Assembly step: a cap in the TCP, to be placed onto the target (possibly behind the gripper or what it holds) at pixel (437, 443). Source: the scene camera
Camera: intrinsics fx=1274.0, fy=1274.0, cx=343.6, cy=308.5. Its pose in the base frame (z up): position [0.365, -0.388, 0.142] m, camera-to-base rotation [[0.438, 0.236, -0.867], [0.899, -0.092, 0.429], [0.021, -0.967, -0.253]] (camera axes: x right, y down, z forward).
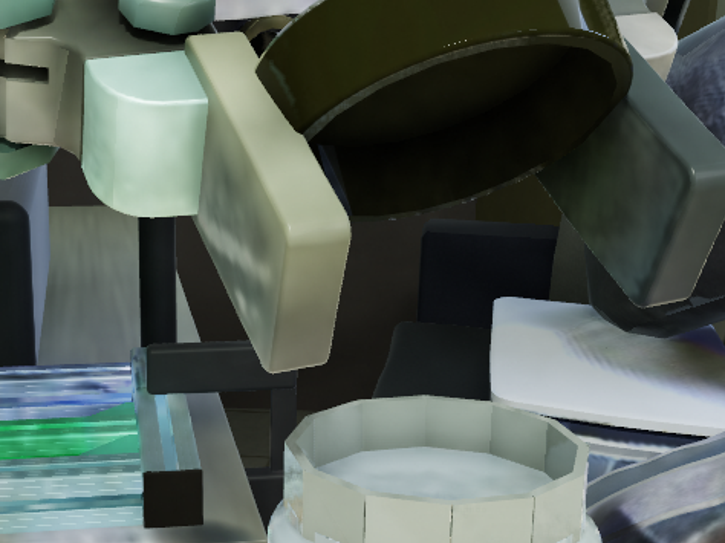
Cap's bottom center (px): (453, 139)
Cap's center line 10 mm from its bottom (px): (428, 66)
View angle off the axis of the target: 69°
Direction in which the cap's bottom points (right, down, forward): [0.28, 0.91, -0.30]
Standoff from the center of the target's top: 0.038 m
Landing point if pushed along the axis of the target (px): (440, 446)
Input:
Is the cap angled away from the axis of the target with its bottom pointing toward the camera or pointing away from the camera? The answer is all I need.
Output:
Toward
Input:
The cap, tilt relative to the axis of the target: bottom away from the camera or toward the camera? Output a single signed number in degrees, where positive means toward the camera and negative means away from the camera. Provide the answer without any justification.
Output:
32
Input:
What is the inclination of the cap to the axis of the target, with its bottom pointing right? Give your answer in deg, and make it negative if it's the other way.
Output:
20
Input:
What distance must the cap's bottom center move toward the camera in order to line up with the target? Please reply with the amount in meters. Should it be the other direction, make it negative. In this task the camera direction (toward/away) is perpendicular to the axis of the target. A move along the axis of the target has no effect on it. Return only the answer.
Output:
-0.001
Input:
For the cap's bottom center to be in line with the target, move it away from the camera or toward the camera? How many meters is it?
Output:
Away, 0.001 m
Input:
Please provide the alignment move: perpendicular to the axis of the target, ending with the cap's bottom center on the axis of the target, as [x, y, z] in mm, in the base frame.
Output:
[-0.8, 0.1, 0.0]
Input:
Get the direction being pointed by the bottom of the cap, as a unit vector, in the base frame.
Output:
[0.60, 0.04, -0.80]
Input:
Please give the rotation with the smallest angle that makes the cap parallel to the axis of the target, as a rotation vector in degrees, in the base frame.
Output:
[-2, 37, 0]
